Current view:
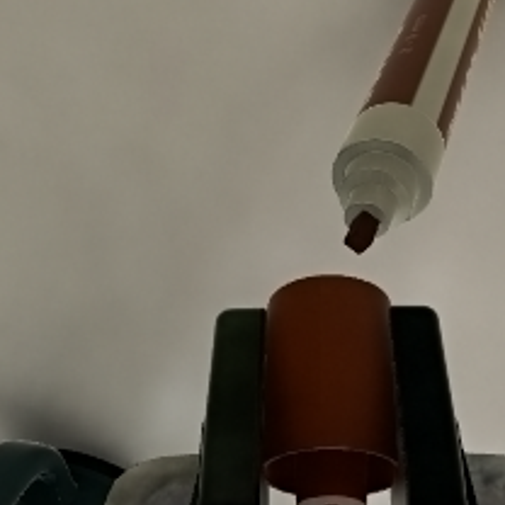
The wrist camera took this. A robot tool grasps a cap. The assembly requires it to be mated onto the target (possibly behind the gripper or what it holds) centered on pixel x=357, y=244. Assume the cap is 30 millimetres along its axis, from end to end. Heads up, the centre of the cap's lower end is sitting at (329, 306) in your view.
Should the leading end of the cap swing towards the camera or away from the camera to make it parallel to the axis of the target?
away
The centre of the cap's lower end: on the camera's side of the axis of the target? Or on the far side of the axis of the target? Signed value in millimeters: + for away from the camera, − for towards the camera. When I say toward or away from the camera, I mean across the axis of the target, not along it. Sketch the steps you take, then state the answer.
Leading end at (329, 306), target at (357, 244)
Gap along the axis ≈ 15.1 mm
Pushed straight on, it lands at (354, 243)
Its miss has a component of 0.5 px away from the camera
Scale that way ≈ 4.77 px/mm
Offset = 0.5 / 4.77 = 0.1 mm
Answer: 0.1
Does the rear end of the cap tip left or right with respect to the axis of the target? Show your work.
Leading end at (329, 306)
20 mm back along its center line: (330, 433)
If it were straight, that would be at (289, 405)
The difference has a component of 49.5 px right
At about 7.5 px/mm, that's 49.5 / 7.5 = 6.6 mm
Its rear end leans asin(6.6 / 20) = 19° that way, so its leading end points left
Answer: right
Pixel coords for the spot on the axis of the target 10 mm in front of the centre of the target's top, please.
(341, 284)
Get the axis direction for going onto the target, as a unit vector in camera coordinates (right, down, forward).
[0.30, -0.62, 0.72]
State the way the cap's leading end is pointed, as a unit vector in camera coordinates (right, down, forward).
[0.01, -0.84, 0.54]
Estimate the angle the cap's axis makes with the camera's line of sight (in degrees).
60°
